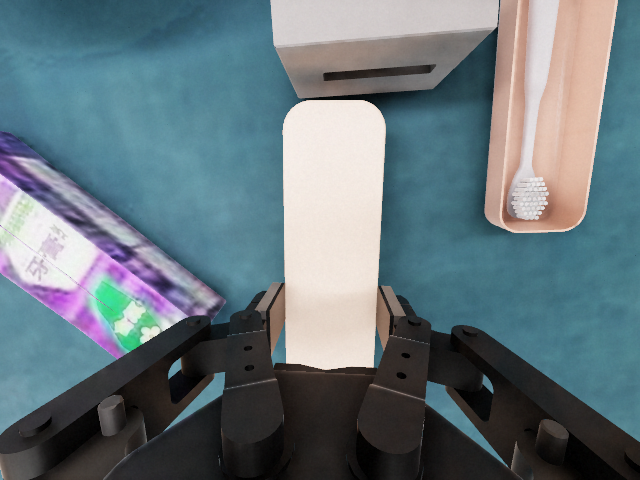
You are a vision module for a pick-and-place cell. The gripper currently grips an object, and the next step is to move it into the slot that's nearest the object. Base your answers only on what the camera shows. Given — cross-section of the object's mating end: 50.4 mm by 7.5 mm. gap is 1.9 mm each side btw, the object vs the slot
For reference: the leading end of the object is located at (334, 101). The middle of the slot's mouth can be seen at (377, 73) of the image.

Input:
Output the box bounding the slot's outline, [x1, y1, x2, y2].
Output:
[322, 63, 437, 81]
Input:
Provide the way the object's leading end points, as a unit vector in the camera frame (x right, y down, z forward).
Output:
[0.01, -0.98, -0.19]
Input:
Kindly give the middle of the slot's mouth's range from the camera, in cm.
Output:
16.2 cm
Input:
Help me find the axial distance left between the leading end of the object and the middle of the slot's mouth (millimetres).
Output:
13.4 mm
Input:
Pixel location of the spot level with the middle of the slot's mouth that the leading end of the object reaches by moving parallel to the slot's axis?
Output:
(333, 71)
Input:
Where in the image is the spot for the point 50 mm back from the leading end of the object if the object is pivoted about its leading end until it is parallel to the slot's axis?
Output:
(337, 204)
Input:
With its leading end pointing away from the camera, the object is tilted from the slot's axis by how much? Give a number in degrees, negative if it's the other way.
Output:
1
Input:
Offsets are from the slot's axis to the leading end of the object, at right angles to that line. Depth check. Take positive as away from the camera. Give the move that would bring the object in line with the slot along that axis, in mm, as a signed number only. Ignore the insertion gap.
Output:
+8.2
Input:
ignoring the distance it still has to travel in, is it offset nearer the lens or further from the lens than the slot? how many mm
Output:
nearer the lens, 8.2 mm
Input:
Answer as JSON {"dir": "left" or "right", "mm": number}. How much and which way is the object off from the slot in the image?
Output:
{"dir": "left", "mm": 21.5}
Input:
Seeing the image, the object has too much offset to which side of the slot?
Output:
The left
